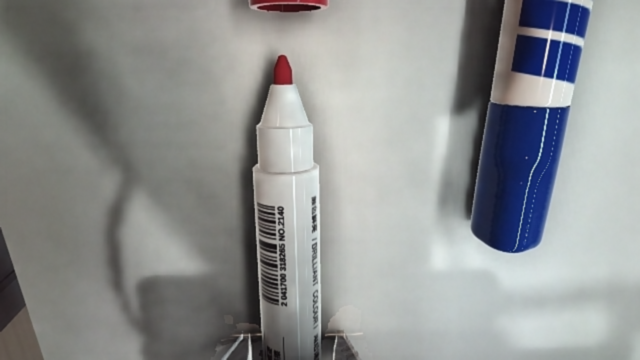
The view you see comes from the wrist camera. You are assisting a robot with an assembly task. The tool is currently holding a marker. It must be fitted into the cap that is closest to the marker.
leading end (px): (282, 54)
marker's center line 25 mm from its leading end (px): (286, 172)
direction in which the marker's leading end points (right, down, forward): [-0.01, -0.96, -0.27]
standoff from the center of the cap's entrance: 8.4 mm
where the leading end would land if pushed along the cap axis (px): (280, 10)
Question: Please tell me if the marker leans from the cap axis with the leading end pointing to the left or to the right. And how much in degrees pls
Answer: 0.2° right
